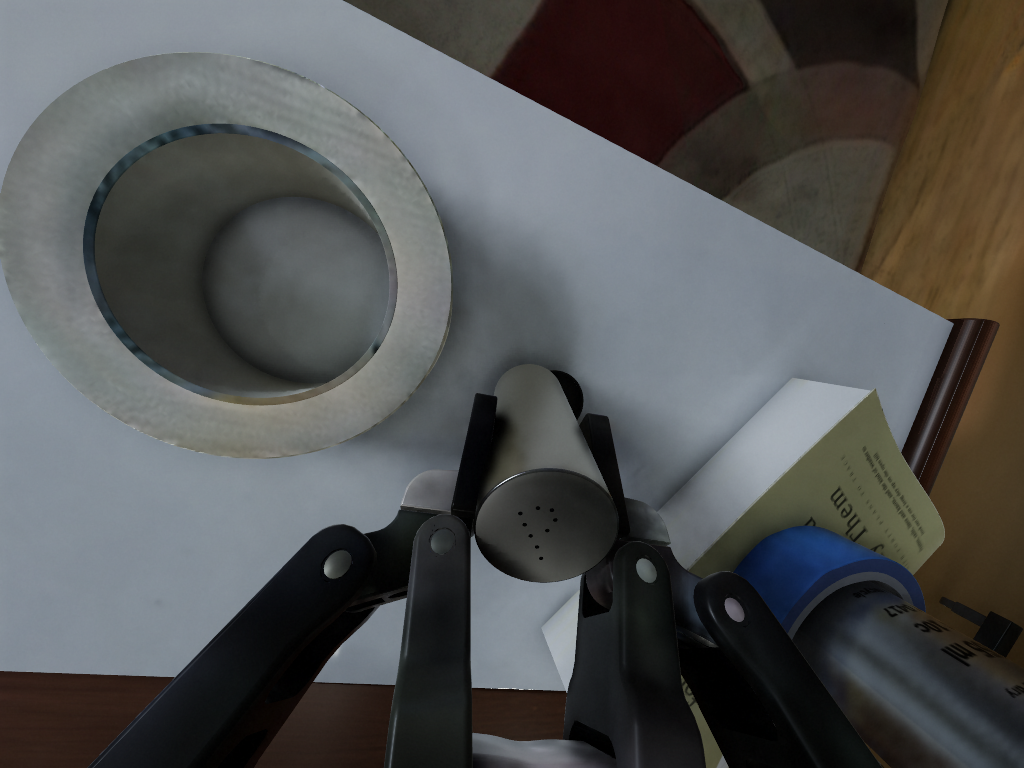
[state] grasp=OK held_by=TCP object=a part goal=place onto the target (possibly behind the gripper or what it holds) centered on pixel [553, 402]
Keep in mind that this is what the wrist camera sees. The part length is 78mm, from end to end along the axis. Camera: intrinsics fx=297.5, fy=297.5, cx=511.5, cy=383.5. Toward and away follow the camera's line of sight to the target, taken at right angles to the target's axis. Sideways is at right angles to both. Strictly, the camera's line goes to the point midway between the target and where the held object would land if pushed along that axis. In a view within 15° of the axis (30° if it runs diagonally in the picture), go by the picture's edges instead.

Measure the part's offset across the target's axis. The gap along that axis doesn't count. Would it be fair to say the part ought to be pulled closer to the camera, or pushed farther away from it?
pushed
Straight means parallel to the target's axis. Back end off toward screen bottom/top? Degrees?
Toward screen bottom, 16°
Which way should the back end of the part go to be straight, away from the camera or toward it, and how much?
Away from the camera, 3 degrees.
